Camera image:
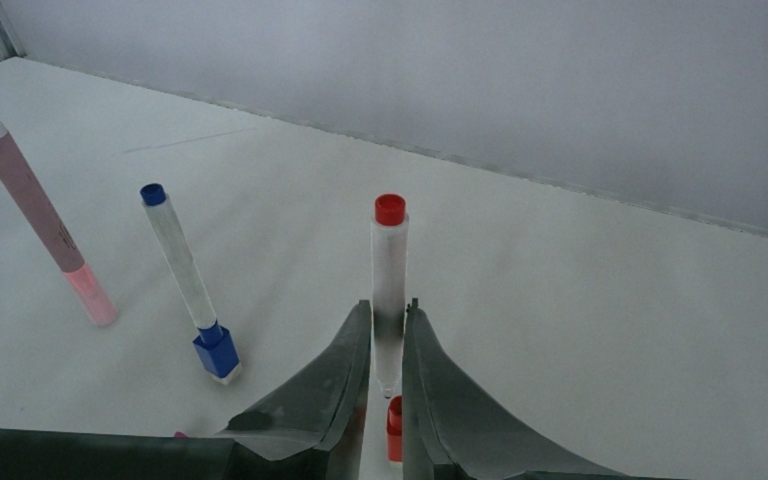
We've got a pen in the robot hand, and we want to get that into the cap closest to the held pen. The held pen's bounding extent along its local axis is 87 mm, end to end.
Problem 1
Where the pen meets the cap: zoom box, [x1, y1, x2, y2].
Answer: [330, 330, 440, 440]
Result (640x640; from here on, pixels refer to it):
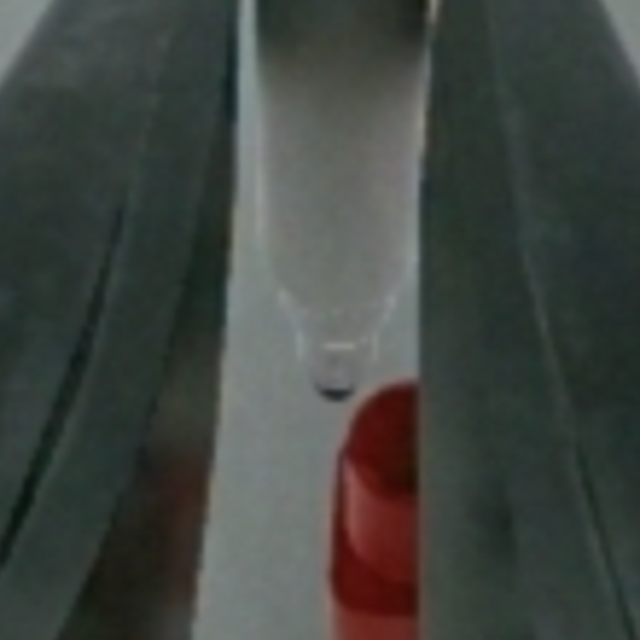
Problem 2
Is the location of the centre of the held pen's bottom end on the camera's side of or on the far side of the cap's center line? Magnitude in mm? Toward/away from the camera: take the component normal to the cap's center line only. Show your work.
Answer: Lower end at (337, 387), cap at (415, 440)
Gap along the axis ≈ 10.1 mm
Pushed straight in, it lands at (338, 470)
Its miss has a component of 30.5 px towards the camera
Scale that way ≈ 14.4 px/mm
Offset = 30.5 / 14.4 = 2.1 mm
Answer: 2.1 mm to the camera's side
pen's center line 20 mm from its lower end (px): (339, 198)
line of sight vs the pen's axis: 31 degrees
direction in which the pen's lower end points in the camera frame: [0.00, 0.75, 0.66]
